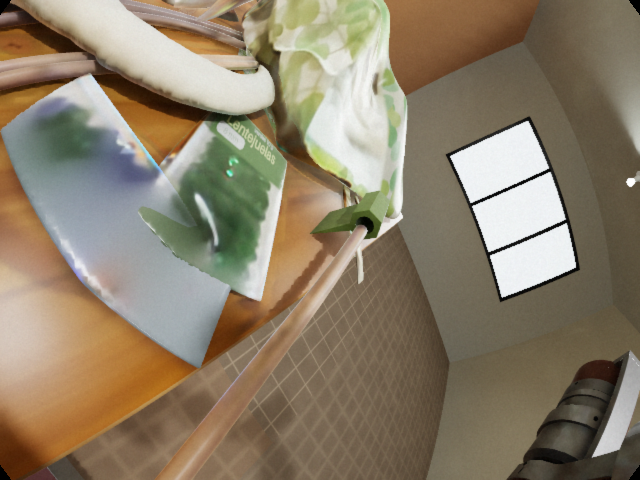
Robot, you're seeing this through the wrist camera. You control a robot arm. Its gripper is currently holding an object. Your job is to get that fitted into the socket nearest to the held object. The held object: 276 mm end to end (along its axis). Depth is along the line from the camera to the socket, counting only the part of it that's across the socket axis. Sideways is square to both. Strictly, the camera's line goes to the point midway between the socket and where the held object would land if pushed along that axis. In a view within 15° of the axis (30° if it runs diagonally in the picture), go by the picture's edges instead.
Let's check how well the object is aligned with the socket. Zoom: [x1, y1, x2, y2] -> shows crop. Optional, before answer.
[310, 190, 410, 290]
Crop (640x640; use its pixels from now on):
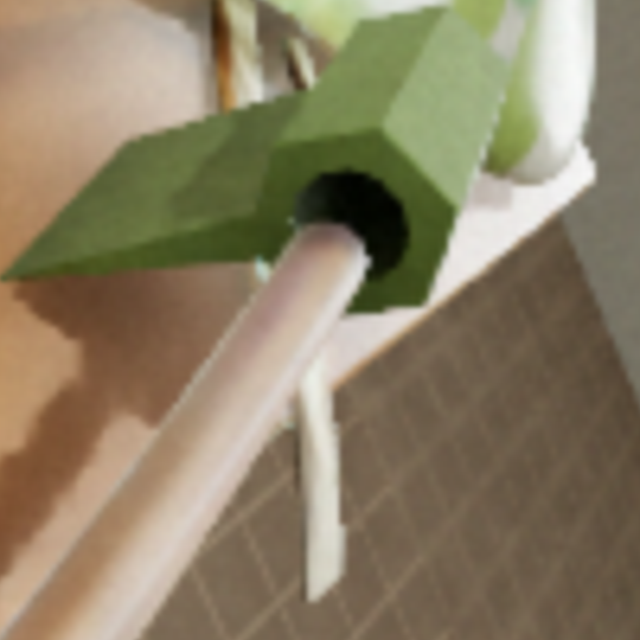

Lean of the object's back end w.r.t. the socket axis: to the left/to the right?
Left

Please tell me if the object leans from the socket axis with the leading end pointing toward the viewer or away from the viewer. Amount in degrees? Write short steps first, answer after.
If it were straight, the object would be seen about 27° from end-on
It's seen about 31° from end-on
Its back end leans 31 - 27 = 4° away from the viewer, so its leading end points toward the viewer
=> Toward, 4°
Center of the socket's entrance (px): (349, 227)
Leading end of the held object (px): (329, 256)
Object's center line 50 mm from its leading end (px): (168, 494)
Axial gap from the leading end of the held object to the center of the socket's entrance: 4.3 mm
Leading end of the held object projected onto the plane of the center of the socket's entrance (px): (338, 241)
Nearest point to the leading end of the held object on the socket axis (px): (341, 242)
